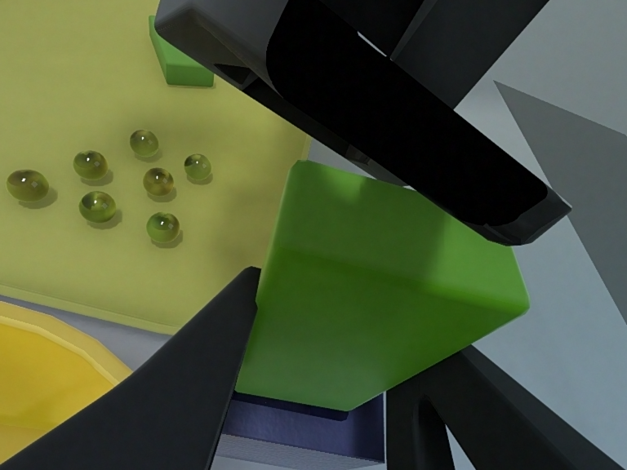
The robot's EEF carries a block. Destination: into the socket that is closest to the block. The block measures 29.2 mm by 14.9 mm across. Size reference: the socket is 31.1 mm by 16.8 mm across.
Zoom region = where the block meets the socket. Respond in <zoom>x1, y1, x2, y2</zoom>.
<zoom>130, 130, 470, 470</zoom>
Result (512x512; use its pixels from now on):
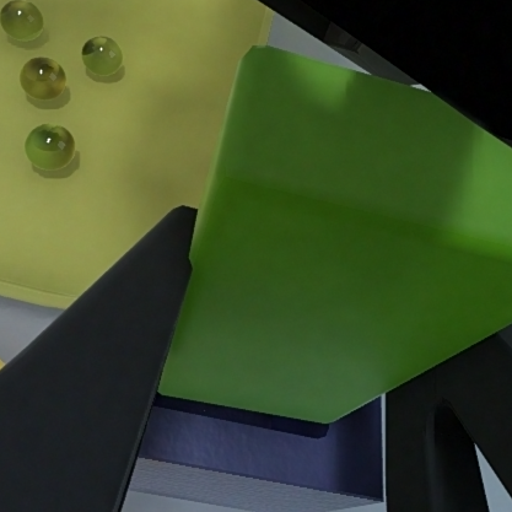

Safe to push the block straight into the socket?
Not yet. Tilt the block's back end 3° right, pivoting on its leading end. Then guide it straight in.

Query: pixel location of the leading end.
[250, 362]

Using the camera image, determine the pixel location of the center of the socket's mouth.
[245, 368]

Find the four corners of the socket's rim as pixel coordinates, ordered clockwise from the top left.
[167, 299], [332, 339], [328, 441], [139, 403]

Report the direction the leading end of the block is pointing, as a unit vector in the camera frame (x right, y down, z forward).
[-0.26, 0.59, 0.76]

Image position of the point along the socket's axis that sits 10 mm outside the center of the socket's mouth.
[262, 350]

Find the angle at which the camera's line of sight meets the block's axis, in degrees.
20°

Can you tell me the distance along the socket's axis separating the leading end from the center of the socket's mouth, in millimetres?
3 mm

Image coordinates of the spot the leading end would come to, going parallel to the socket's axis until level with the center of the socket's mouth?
[244, 368]
